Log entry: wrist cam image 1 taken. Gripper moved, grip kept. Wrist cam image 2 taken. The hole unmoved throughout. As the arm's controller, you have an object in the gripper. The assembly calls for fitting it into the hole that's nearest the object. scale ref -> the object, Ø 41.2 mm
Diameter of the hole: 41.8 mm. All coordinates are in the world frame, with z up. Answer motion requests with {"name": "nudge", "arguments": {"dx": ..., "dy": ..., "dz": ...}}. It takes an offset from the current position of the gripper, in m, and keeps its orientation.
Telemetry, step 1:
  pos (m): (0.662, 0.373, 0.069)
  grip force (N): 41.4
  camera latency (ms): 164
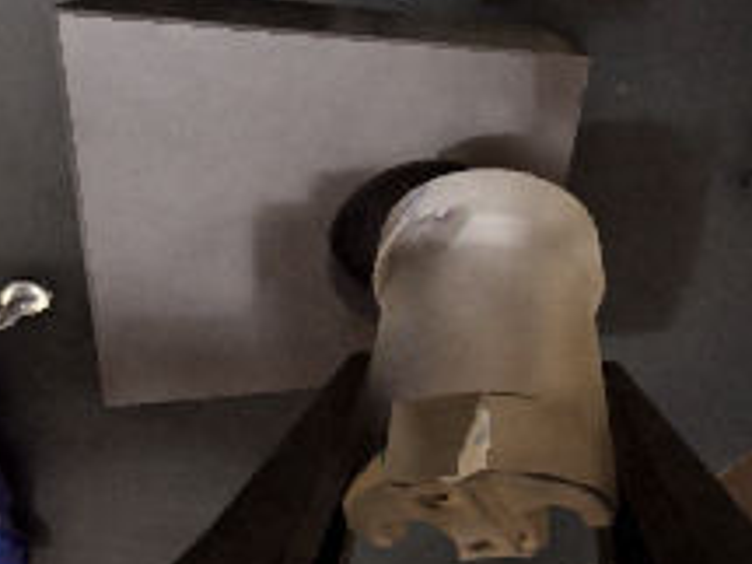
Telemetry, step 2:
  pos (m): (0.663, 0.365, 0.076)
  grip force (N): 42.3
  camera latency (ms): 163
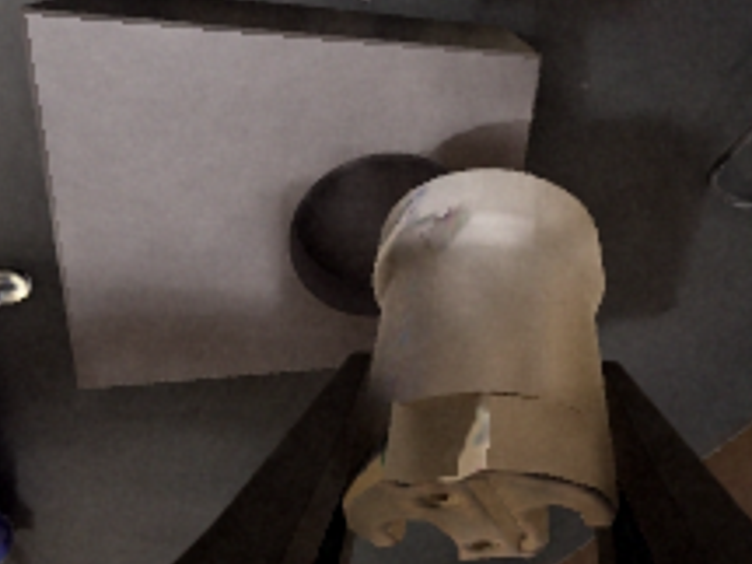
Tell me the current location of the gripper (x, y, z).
(0.663, 0.365, 0.076)
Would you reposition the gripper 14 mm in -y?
{"name": "nudge", "arguments": {"dx": 0.000, "dy": -0.014, "dz": 0.000}}
